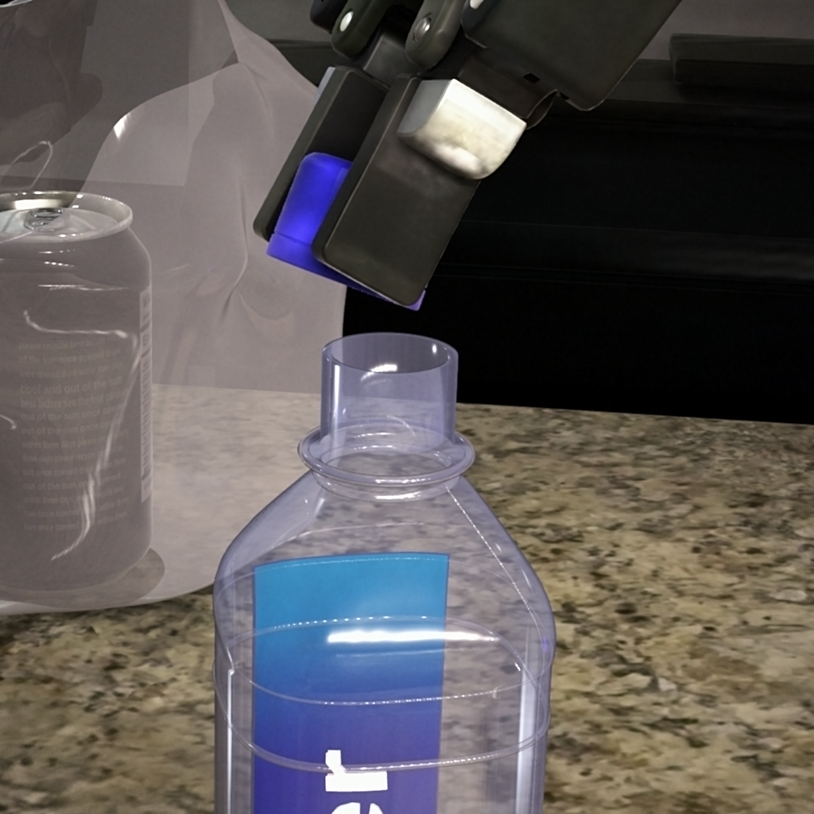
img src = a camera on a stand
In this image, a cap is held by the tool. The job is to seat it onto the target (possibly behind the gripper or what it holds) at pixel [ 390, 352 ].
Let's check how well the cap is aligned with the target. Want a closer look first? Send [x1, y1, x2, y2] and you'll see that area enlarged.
[160, 110, 580, 530]
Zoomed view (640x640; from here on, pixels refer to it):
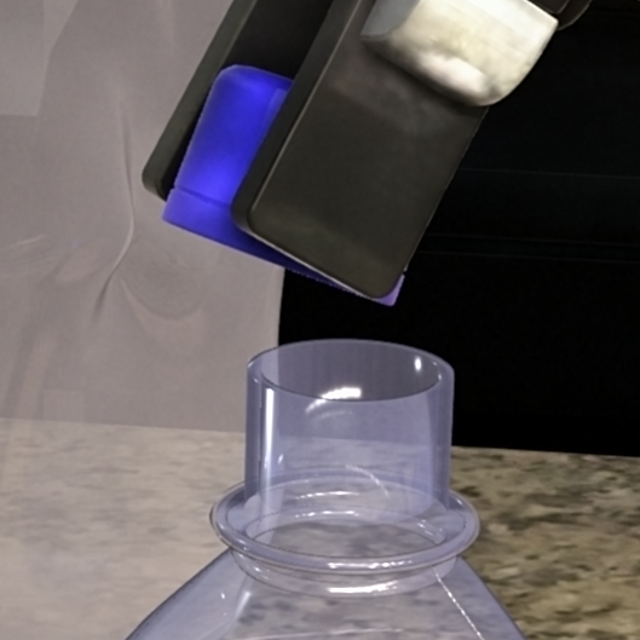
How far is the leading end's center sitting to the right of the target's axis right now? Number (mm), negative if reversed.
-9
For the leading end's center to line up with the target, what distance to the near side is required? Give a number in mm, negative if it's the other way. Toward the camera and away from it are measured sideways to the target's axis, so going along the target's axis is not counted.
14
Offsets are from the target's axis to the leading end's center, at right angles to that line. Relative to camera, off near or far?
Far
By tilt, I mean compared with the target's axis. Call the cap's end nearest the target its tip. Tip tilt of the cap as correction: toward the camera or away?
As correction, the tip should be tilted 16° away from the camera.
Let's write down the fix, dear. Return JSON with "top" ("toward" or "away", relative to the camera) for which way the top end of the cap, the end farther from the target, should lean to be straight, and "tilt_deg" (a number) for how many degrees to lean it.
{"top": "toward", "tilt_deg": 16}
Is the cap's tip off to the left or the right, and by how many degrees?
The left, 19°
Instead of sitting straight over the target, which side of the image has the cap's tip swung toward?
Left
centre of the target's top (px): x=350, y=370
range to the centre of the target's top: 39.4 cm
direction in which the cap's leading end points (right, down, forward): [-0.35, 0.94, 0.06]
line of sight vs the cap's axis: 89°
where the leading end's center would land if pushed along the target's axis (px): x=274, y=333
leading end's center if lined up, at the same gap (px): x=353, y=298
